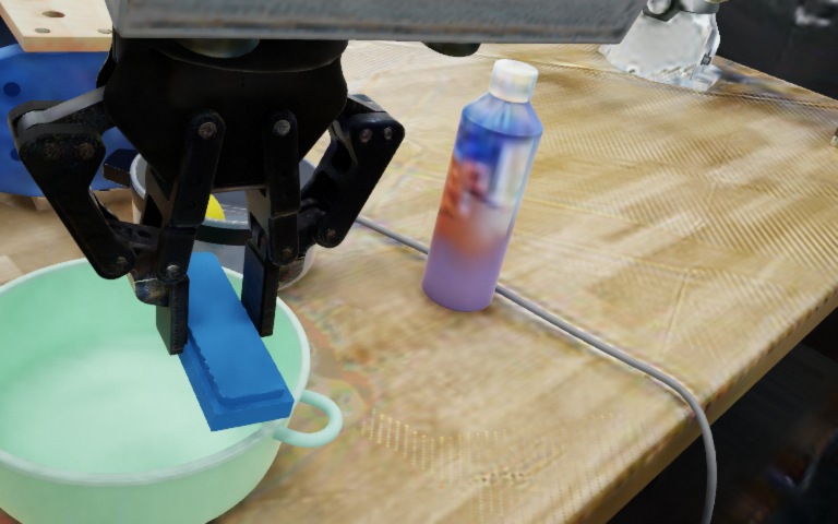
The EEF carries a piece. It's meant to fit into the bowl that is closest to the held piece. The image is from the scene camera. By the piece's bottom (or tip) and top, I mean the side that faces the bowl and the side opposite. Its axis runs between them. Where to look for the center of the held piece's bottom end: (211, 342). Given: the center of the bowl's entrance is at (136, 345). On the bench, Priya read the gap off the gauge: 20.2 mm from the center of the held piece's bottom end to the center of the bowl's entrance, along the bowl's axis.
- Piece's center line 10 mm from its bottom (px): (215, 324)
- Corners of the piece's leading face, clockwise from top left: (143, 276), (211, 272), (289, 417), (211, 432)
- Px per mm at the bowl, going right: 2.4
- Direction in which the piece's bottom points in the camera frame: [-0.31, 0.81, 0.50]
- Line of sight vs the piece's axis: 50°
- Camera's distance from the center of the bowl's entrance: 35.8 cm
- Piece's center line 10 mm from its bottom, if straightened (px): (212, 323)
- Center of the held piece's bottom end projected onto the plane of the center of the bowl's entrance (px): (209, 378)

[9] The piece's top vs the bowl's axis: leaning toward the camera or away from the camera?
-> Toward

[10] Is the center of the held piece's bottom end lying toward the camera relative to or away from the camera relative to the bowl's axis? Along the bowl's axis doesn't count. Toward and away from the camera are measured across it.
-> Toward

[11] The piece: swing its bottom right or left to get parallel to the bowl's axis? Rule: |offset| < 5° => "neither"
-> Right

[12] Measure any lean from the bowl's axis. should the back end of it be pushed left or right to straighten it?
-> left
